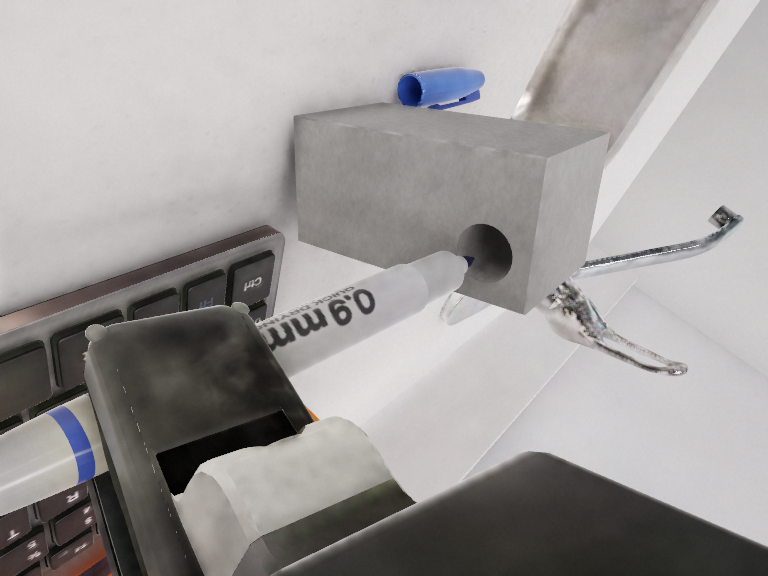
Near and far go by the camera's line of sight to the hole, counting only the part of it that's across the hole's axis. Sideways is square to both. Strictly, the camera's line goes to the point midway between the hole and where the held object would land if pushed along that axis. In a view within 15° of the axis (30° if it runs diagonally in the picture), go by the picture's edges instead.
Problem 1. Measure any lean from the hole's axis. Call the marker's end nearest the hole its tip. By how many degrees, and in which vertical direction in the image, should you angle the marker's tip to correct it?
3.3° up

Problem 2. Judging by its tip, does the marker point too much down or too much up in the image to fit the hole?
down

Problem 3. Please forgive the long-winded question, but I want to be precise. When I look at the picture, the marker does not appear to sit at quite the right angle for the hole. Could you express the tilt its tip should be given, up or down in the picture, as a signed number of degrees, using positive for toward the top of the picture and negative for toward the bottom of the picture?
+3.3°

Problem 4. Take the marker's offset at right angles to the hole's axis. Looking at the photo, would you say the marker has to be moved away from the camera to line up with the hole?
Yes

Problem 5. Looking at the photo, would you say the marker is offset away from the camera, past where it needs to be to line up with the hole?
No

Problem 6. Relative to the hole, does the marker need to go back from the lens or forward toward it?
Back from the lens, 1.8 mm.
